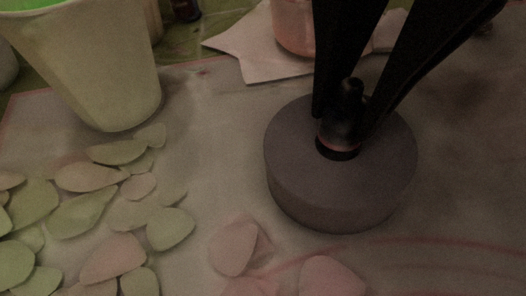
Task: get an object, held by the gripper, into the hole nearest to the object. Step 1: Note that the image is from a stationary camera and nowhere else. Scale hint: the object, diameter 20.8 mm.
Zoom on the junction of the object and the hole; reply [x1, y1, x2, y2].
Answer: [260, 30, 400, 170]
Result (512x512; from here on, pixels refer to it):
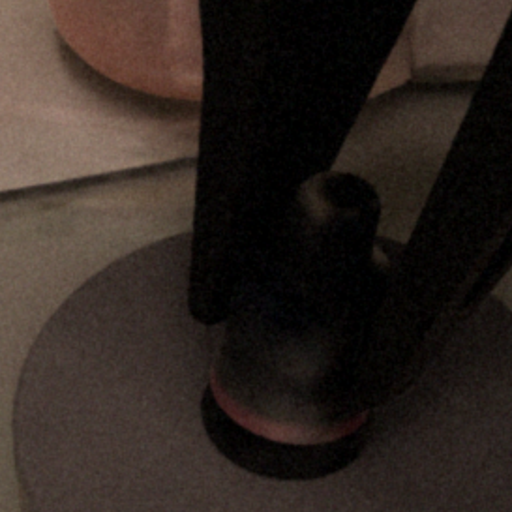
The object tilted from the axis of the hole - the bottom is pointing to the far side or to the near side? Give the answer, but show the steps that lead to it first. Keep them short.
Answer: If it were straight, the object would be seen about 39° from end-on
It's seen about 50° from end-on
Its upper end leans 50 - 39 = 11° to the far side, so its bottom points to the near side
Answer: near side
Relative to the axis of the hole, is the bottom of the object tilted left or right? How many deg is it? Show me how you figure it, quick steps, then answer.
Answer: Bottom at (289, 391)
30 mm back along its center line: (339, 199)
If it were straight, that would be at (313, 225)
The difference has a component of 22.2 px right
At about 8.95 px/mm, that's 22.2 / 8.95 = 2.5 mm
Its upper end leans asin(2.5 / 30) = 5° that way, so its bottom points left
Answer: 5° left
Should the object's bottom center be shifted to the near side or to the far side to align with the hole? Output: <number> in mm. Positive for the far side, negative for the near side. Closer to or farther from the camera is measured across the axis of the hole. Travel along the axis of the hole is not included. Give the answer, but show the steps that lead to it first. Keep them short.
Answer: Bottom at (289, 391), hole at (287, 410)
Gap along the axis ≈ 3.6 mm
Pushed straight in, it lands at (286, 408)
Its miss has a component of 2.1 px to the far side
Scale that way ≈ 5.89 px/mm
Offset = 2.1 / 5.89 = 0.4 mm
Answer: -0.4
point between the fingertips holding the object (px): (292, 358)
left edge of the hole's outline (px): (201, 399)
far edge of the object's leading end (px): (295, 341)
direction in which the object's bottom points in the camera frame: [-0.05, 0.72, 0.69]
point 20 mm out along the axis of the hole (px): (302, 308)
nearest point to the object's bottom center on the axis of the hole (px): (289, 393)
